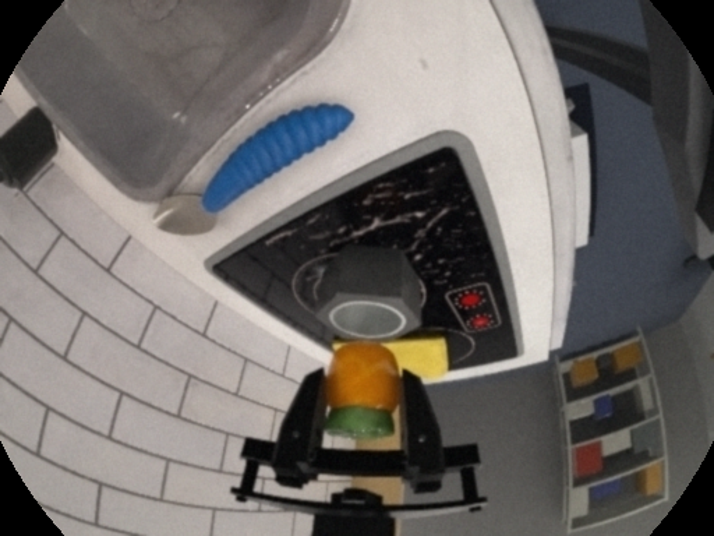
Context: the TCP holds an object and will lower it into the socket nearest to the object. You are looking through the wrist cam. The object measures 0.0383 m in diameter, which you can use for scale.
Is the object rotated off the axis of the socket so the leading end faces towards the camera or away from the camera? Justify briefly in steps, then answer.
If it were straight, the object would be seen about 69° from end-on
It's seen about 63° from end-on
Its tail end leans 69 - 63 = 6° towards the camera, so its leading end points away from the camera
So: away

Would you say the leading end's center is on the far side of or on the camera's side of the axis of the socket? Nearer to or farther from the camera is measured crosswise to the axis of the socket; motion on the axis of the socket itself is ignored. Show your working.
Leading end at x=365, y=352, socket at x=367, y=321
Gap along the axis ≈ 17.9 mm
Pushed straight in, it lands at x=367, y=323
Its miss has a component of 2.3 px away from the camera
Scale that way ≈ 0.8 px/mm
Offset = 2.3 / 0.8 = 2.9 mm
So: far side
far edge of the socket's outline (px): x=366, y=335
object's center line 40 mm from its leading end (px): x=360, y=423
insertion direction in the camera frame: [0.10, -0.77, 0.62]
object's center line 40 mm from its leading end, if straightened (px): x=358, y=424
